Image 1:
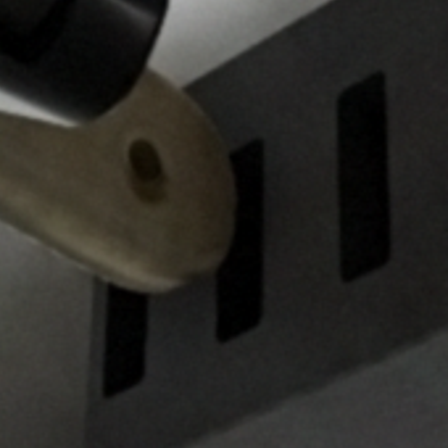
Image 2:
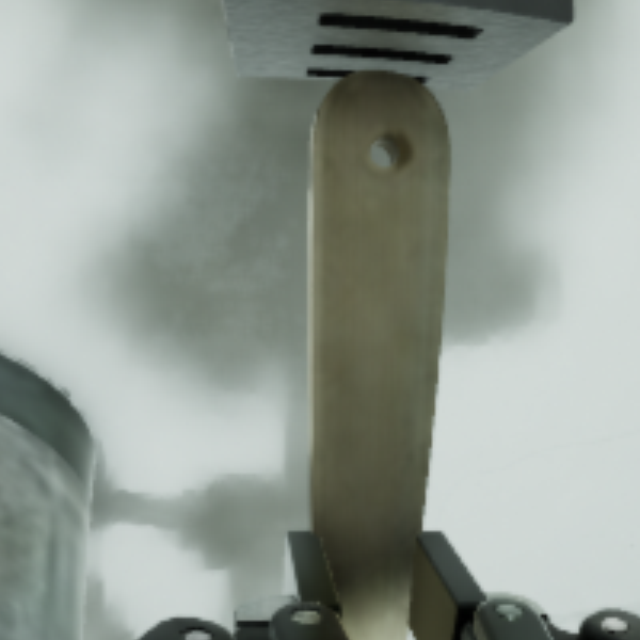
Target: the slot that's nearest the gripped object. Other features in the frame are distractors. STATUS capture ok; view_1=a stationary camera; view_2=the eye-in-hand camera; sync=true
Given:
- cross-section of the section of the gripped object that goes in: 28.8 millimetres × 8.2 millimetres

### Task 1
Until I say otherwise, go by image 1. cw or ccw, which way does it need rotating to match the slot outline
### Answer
ccw

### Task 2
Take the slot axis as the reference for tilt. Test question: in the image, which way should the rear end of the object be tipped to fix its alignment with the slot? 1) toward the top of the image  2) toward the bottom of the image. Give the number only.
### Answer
2

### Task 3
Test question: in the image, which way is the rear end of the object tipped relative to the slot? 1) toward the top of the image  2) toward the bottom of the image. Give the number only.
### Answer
1

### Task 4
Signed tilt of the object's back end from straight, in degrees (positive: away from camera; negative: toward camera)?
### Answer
-4°

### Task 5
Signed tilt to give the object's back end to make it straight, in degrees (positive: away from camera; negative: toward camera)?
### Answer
+4°
